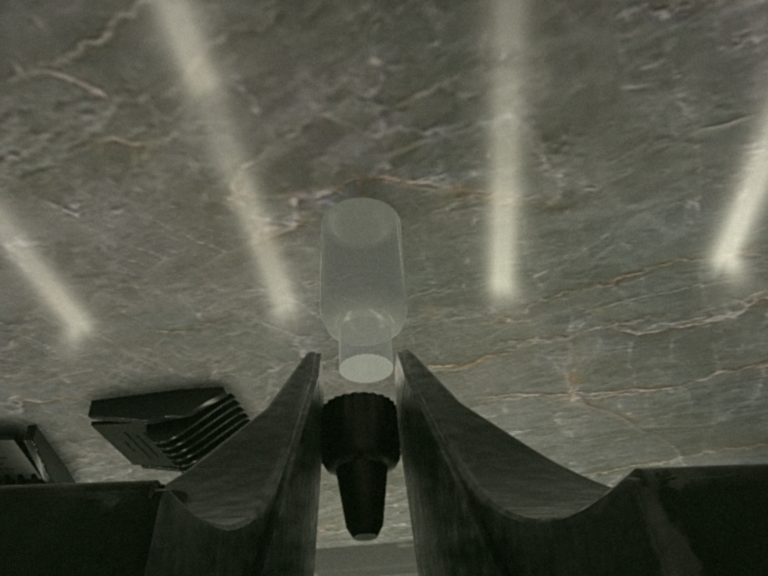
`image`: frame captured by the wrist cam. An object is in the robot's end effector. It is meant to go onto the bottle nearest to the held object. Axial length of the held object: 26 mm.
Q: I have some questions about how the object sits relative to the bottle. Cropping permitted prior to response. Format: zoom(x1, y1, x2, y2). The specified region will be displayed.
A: zoom(210, 240, 540, 570)
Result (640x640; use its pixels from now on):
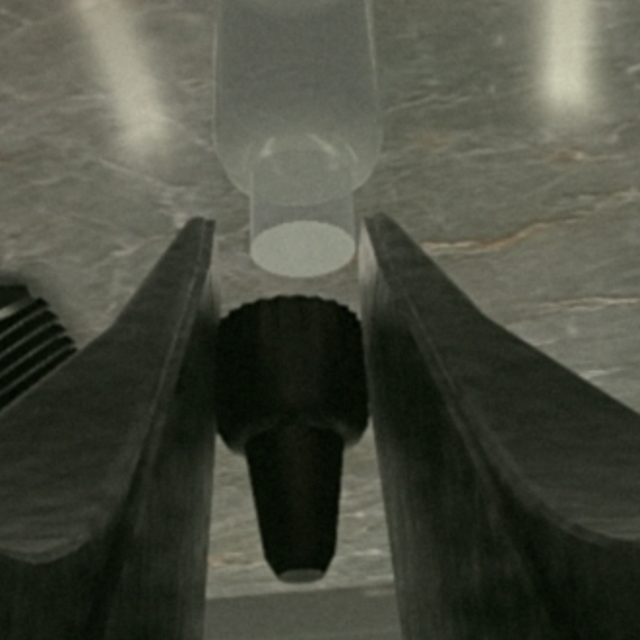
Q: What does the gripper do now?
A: Tilt the object's back end 2.3 degrees toward the camera, pivoting on its leading end. Move the object 1.8 mm right and 3.4 mm away from the camera. Then push it straight on.
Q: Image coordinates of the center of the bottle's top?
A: (302, 250)
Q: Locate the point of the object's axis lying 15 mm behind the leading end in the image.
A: (295, 468)
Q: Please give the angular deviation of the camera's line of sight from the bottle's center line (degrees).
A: 58.2 degrees
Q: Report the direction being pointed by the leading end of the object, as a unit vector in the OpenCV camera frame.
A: [-0.07, -0.81, 0.59]
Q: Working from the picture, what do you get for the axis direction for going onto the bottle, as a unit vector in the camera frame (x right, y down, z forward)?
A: [-0.05, -0.78, 0.62]
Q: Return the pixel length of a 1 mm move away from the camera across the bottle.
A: 4.8
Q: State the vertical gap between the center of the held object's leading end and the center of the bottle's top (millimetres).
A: 11.5 mm
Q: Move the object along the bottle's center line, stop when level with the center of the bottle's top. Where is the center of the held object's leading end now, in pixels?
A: (285, 234)
